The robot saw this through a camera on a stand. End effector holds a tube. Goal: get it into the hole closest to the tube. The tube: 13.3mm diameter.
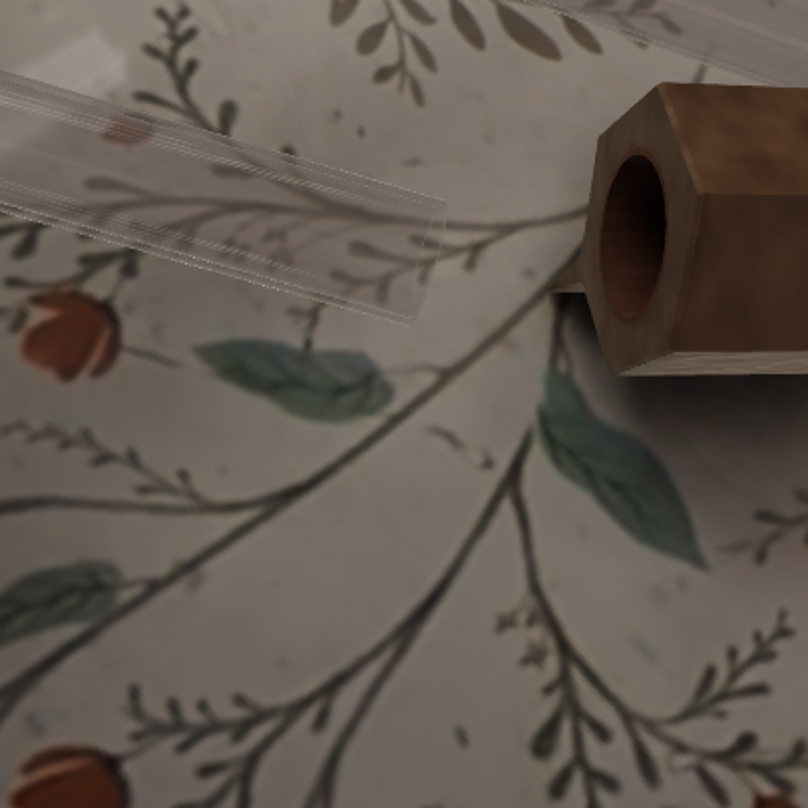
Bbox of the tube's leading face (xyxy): [406, 201, 446, 326]
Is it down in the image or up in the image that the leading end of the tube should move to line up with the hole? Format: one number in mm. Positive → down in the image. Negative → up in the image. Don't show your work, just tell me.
-3.1
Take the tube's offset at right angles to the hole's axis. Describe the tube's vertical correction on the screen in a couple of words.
Move it up
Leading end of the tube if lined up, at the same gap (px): (430, 233)
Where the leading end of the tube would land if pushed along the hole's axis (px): (624, 266)
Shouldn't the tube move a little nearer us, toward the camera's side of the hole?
Yes
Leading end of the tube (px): (426, 264)
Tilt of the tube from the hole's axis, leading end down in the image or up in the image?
Down
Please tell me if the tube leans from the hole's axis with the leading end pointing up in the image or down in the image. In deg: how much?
15 deg down
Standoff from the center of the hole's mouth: 22.0 mm
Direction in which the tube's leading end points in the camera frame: [0.96, 0.24, 0.16]
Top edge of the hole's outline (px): (636, 154)
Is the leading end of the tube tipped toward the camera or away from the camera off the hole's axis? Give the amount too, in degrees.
6 deg toward
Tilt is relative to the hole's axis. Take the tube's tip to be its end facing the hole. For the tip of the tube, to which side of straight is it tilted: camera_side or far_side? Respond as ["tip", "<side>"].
["tip", "camera_side"]
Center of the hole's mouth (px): (631, 236)
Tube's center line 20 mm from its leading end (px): (239, 210)
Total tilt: 16 deg
